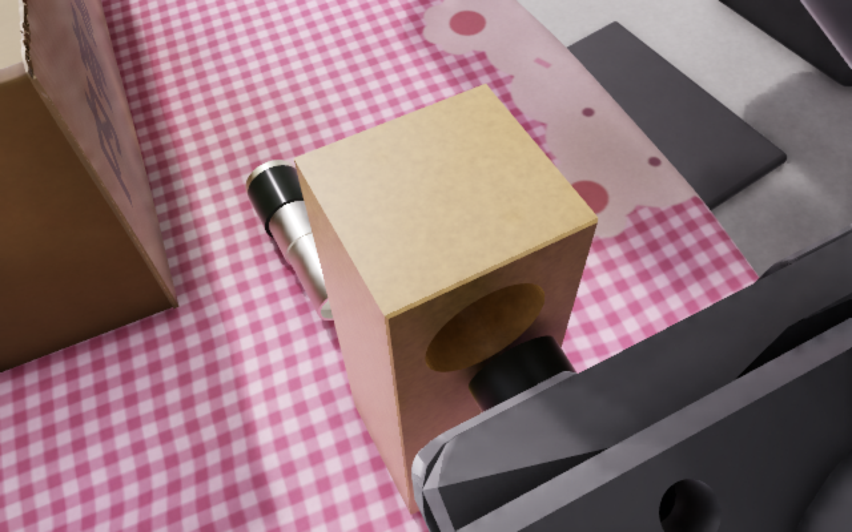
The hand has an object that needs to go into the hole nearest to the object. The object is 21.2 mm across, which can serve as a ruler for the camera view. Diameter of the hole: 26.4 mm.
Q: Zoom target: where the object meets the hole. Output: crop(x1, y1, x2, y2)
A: crop(370, 200, 610, 440)
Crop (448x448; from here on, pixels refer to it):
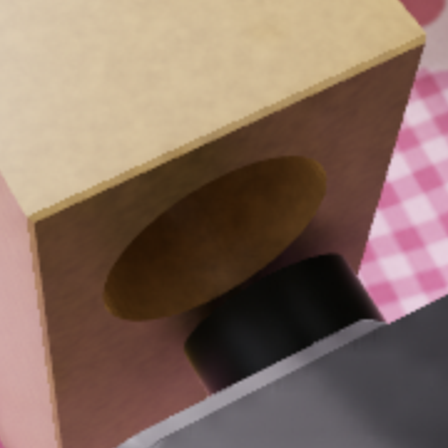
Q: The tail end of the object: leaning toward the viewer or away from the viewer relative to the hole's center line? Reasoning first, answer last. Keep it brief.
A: If it were straight, the object would be seen about 70° from end-on
It's seen about 75° from end-on
Its tail end leans 75 - 70 = 5° away from the viewer, so its leading end points toward the viewer
Answer: Away
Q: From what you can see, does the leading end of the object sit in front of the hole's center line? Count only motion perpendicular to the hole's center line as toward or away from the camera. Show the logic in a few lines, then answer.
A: Leading end at (265, 307), hole at (217, 242)
Gap along the axis ≈ 2.0 mm
Pushed straight in, it lands at (256, 293)
Its miss has a component of 64.1 px away from the viewer
Scale that way ≈ 3.47 px/mm
Offset = 64.1 / 3.47 = 18.5 mm
Answer: No
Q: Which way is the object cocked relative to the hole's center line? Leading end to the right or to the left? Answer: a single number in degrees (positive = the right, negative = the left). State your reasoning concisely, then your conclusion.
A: Leading end at (265, 307)
10 mm back along its center line: (311, 382)
If it were straight, that would be at (313, 379)
The difference has a component of 3.6 px to the left
At about 9.1 px/mm, that's 3.6 / 9.1 = 0.4 mm
Its tail end leans asin(0.4 / 10) = 2° that way, so its leading end points to the right
Answer: +2
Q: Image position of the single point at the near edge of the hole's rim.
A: (186, 195)
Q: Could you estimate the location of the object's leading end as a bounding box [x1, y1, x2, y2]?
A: [183, 253, 346, 357]
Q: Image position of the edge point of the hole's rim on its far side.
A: (243, 281)
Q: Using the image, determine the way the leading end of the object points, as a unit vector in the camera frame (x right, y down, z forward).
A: [-0.46, -0.78, 0.43]
